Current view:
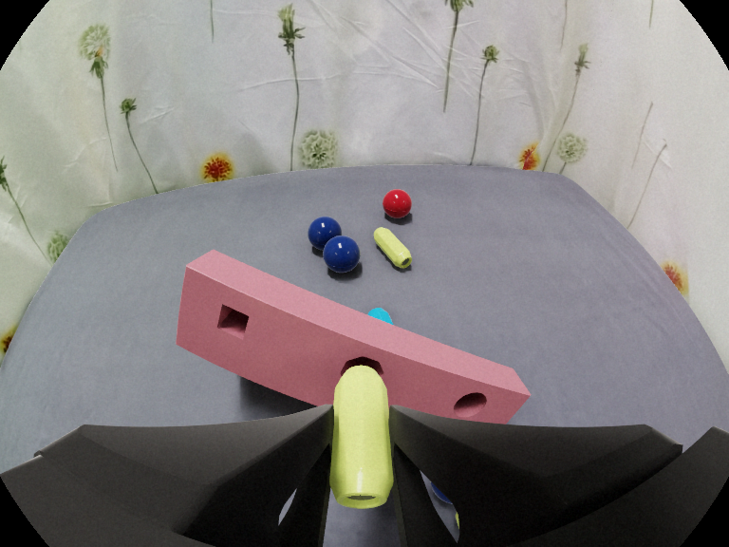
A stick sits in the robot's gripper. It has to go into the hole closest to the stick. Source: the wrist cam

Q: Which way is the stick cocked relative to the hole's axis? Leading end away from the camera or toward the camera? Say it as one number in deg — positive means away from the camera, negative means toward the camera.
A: -5

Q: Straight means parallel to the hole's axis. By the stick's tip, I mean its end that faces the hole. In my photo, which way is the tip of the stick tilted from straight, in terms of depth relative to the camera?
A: Toward the camera

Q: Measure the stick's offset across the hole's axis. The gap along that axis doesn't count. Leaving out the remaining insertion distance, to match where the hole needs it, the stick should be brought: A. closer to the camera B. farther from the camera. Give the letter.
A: B

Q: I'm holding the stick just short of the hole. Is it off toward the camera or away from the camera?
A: It's off toward the camera.
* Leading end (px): (360, 377)
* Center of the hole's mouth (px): (362, 373)
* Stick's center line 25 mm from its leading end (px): (361, 429)
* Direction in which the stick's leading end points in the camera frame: [-0.01, -0.40, 0.91]
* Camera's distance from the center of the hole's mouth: 13.4 cm
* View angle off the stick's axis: 45 deg
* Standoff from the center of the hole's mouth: 15.8 mm
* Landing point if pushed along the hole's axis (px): (360, 354)
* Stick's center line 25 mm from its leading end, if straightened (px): (360, 425)
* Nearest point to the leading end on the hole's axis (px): (362, 397)
